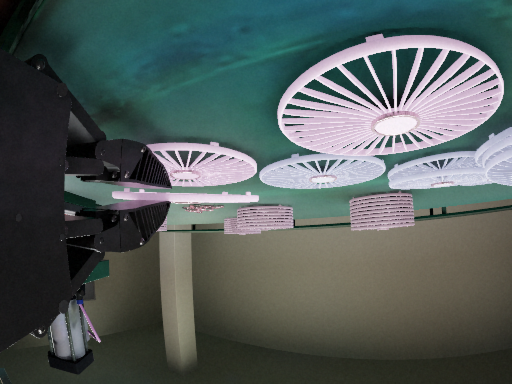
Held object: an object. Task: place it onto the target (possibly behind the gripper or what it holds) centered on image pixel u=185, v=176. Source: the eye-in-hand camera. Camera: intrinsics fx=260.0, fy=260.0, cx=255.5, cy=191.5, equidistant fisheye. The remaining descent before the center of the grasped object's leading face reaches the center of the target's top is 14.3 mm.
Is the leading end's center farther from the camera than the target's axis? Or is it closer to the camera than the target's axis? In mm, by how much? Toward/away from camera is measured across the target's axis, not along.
Can't tell exactly from this view: probably between 9.0 mm closer and 10.0 mm farther. I'd look again from closer, or from another side.

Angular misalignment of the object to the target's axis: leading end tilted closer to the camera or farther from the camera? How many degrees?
9.7 degrees closer
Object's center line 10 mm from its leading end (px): [185, 200]
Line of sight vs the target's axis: 76.9 degrees
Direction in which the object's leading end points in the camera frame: [0.03, -1.00, 0.01]
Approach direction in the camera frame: [-0.02, -0.99, 0.17]
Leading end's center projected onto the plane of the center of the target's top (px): [186, 176]
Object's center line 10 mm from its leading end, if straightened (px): [185, 200]
